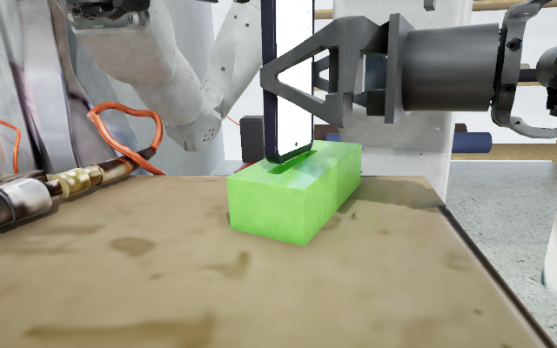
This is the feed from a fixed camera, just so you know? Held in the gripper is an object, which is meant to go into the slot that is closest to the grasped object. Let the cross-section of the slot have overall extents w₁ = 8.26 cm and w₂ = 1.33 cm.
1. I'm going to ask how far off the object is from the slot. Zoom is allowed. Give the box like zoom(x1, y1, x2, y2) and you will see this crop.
zoom(190, 0, 500, 310)
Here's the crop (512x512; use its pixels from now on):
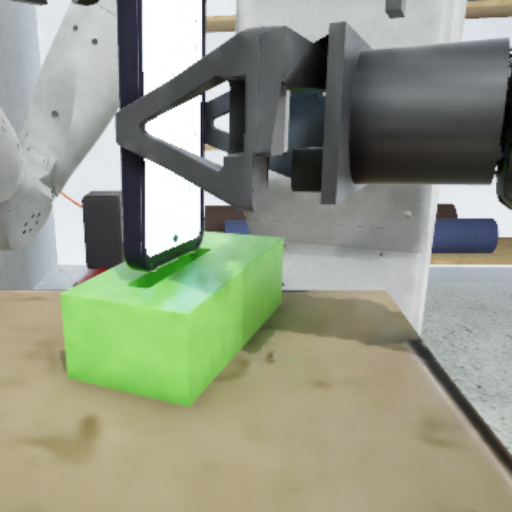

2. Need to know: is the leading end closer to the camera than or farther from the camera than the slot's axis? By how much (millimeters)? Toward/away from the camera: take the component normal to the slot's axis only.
Can't tell exactly from this view: probably between 6.0 mm closer and 7.0 mm farther. A closer look or another angle would help.

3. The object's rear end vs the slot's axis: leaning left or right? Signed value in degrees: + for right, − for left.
1

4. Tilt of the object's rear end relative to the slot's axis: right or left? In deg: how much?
Right, 1°

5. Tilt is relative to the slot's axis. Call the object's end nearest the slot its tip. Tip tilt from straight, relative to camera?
3° toward the camera.

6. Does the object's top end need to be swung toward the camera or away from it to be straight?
The top end needs to be swung toward the camera.
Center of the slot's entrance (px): [172, 265]
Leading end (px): [167, 260]
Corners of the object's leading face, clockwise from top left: [129, 272], [183, 248], [200, 250], [149, 274]
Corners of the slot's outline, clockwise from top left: [124, 285], [192, 247], [212, 249], [148, 288]
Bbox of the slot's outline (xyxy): [124, 247, 212, 288]
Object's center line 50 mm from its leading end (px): [167, 168]
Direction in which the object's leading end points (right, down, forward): [0.02, 0.97, 0.26]
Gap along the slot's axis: 2.6 mm
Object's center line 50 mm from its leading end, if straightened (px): [165, 169]
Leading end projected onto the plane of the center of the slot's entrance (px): [167, 265]
